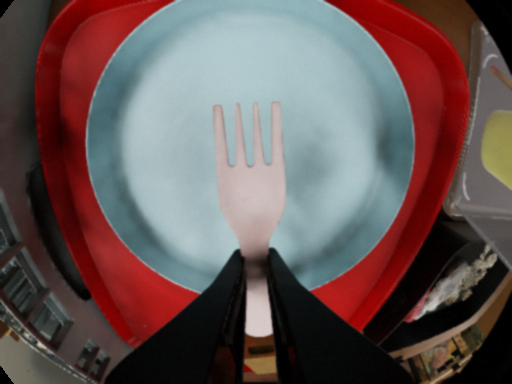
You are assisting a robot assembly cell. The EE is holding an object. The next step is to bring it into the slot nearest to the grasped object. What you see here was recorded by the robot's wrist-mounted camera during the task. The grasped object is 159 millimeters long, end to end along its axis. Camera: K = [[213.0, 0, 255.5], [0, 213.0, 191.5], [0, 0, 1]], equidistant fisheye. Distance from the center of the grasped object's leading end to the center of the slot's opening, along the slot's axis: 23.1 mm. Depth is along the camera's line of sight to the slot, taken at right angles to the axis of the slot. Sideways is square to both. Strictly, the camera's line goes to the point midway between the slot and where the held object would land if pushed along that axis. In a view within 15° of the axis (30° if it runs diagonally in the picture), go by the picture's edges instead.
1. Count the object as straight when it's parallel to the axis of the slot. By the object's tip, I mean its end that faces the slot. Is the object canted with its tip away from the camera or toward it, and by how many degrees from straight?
Tip away from the camera, 11°
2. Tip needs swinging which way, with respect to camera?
Toward the camera.
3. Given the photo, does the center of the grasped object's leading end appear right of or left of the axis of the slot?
Right
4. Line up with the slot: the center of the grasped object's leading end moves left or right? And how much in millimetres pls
6.2 mm left
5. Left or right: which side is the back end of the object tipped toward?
Right
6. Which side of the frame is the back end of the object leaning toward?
Right
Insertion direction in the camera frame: [0.29, 0.87, 0.41]
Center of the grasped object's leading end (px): [260, 335]
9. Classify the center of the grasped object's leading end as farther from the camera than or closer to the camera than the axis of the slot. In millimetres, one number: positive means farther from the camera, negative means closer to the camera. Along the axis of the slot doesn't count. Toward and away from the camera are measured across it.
0.3
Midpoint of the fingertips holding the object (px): [255, 259]
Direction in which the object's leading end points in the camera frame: [0.04, 0.87, 0.49]
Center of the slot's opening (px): [261, 349]
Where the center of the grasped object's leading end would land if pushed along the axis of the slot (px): [267, 345]
